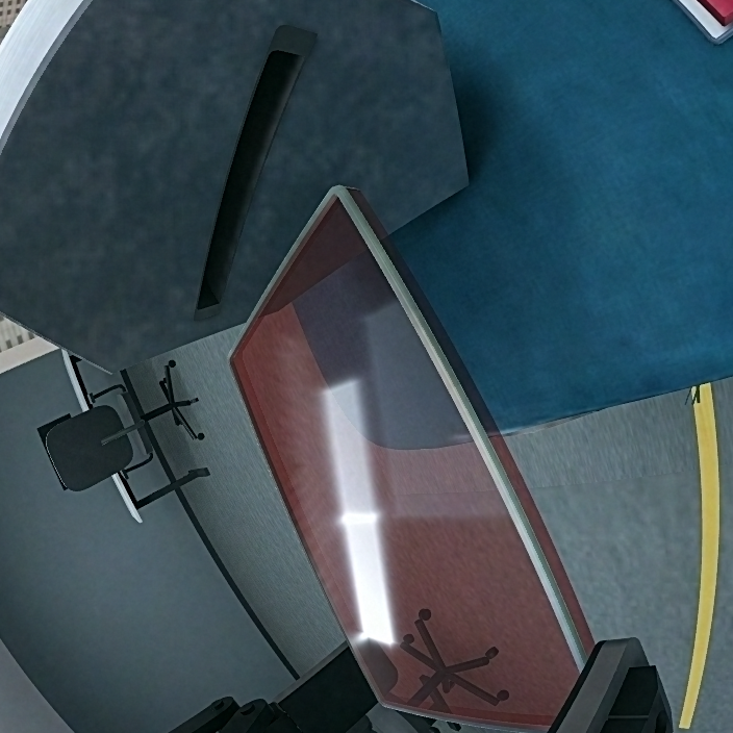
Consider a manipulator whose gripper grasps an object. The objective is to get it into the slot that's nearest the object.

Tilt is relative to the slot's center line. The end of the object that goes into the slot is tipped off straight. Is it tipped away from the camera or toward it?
away
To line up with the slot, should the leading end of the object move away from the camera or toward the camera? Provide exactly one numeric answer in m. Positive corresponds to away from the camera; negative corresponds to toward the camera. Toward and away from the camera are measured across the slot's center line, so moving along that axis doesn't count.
-0.019
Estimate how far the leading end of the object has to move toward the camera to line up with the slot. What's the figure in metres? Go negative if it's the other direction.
0.019
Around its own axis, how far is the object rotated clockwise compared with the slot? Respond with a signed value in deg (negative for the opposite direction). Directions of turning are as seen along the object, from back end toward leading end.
4
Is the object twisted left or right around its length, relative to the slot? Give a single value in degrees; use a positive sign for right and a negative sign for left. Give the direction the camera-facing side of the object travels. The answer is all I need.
4
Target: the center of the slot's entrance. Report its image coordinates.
[235, 204]
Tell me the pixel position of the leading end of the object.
[273, 287]
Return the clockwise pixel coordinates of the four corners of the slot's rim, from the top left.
[270, 49], [306, 53], [220, 303], [196, 310]
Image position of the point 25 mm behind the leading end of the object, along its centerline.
[309, 369]
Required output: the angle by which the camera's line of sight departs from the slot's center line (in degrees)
50°
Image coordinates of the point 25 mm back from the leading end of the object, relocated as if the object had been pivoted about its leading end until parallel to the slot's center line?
[326, 360]
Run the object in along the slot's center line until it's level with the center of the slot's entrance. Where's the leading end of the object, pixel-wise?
[247, 250]
